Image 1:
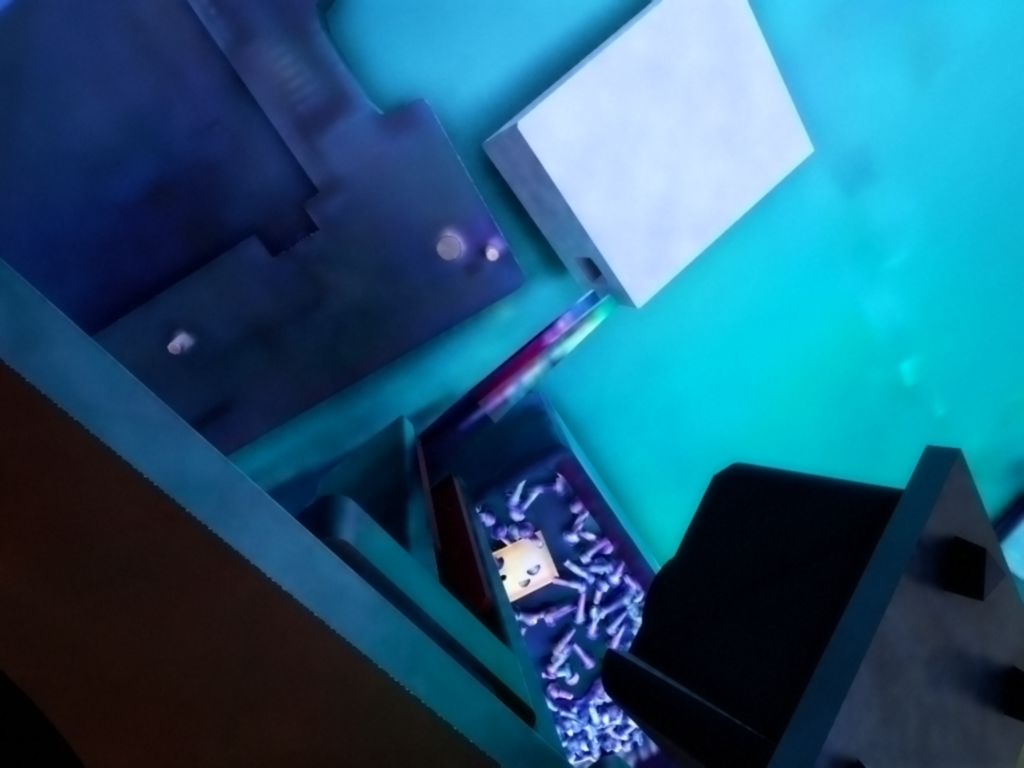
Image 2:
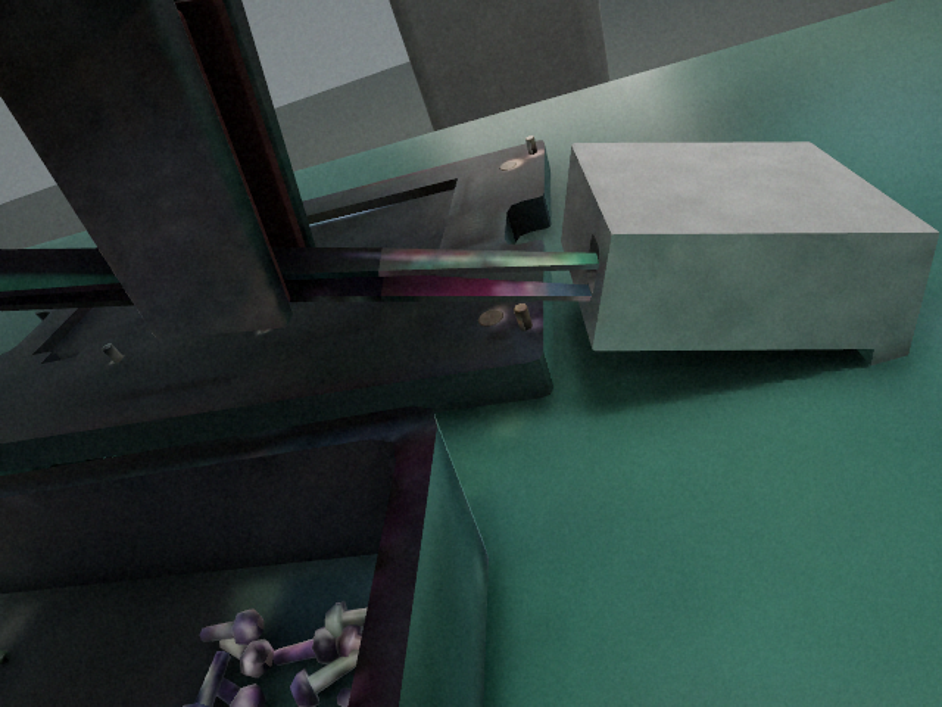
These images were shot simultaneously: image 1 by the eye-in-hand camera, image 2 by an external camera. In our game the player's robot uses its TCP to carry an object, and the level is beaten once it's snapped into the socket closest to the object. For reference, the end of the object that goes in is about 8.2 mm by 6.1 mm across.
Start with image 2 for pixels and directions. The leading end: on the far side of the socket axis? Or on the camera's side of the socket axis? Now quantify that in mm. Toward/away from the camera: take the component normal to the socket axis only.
Camera's side, 6.1 mm

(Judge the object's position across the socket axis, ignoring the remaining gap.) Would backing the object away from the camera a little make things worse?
No

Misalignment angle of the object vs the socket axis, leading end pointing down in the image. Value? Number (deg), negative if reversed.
1

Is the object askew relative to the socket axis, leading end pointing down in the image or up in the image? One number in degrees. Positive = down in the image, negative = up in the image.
1

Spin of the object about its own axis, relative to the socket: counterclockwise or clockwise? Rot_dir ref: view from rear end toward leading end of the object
Clockwise

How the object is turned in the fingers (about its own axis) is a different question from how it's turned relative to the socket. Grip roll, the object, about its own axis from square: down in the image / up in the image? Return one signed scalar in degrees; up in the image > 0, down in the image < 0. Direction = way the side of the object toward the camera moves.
-6

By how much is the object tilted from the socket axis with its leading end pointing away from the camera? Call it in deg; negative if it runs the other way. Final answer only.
1

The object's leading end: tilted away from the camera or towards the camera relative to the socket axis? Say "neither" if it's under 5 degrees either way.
neither
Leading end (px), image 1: (604, 297)
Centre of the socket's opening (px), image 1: (590, 270)
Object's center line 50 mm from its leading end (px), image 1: (437, 449)
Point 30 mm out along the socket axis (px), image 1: (489, 360)
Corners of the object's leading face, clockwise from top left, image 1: (591, 288), (611, 294), (618, 305), (598, 299)
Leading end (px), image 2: (593, 277)
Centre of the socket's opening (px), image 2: (592, 263)
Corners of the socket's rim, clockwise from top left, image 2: (592, 230), (599, 249), (592, 296), (585, 275)
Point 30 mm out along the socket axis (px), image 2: (431, 264)
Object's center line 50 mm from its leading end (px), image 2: (308, 275)
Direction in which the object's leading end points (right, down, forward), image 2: [1.00, 0.00, 0.03]
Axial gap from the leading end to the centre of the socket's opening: 1.1 mm
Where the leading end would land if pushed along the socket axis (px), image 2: (599, 277)
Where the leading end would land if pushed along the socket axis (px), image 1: (608, 293)
